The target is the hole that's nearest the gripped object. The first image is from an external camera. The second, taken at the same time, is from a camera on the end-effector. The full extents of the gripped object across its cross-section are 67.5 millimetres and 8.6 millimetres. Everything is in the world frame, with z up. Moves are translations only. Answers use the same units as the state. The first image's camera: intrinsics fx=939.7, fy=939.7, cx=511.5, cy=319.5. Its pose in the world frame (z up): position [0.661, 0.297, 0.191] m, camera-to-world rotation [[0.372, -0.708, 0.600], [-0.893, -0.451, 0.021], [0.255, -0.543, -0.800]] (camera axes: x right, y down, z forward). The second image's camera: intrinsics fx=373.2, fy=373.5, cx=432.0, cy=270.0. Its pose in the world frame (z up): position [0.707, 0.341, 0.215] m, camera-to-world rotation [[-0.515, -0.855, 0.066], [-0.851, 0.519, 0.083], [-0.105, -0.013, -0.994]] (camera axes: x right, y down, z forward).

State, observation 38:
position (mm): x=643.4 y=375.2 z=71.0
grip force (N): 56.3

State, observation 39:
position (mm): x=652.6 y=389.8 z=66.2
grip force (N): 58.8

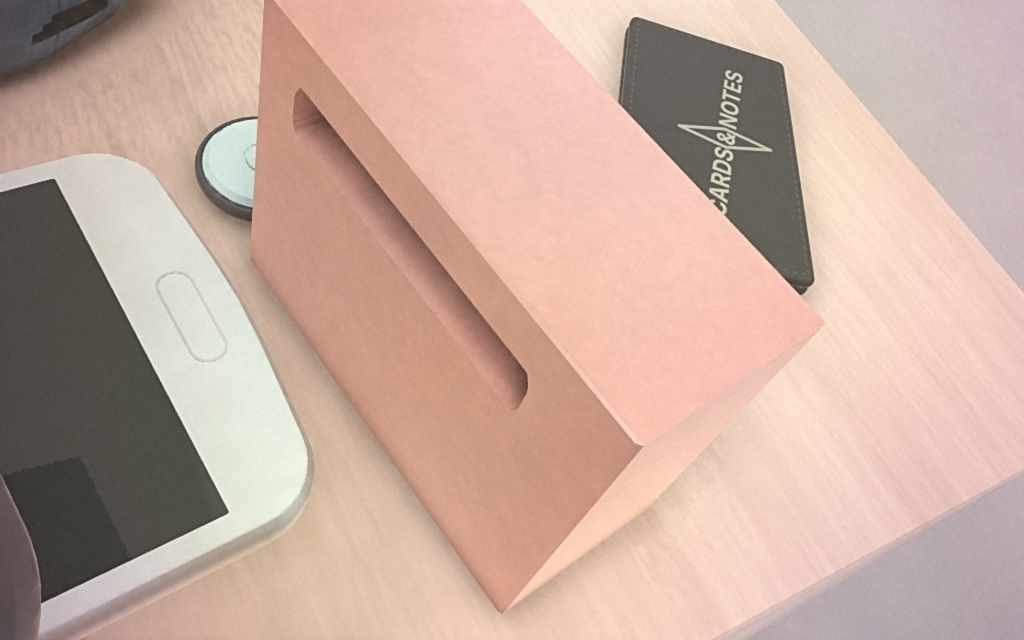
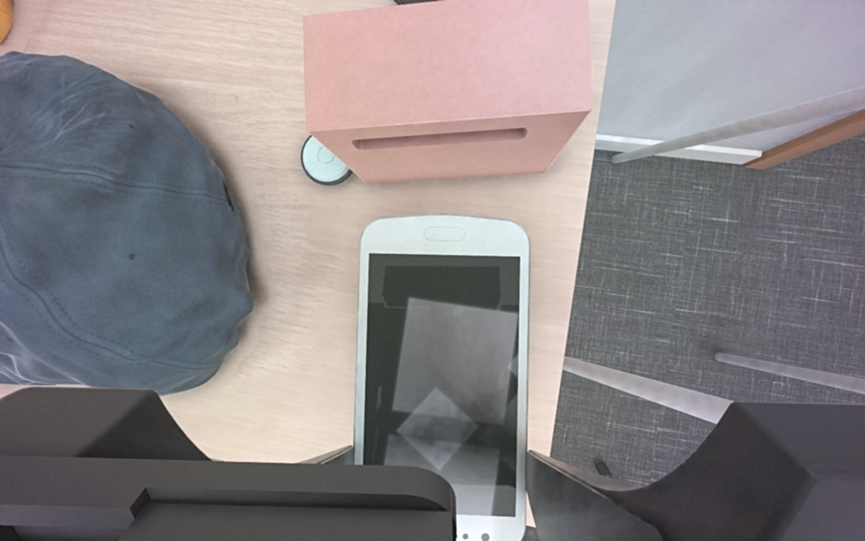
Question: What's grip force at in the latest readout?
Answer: 58.8 N
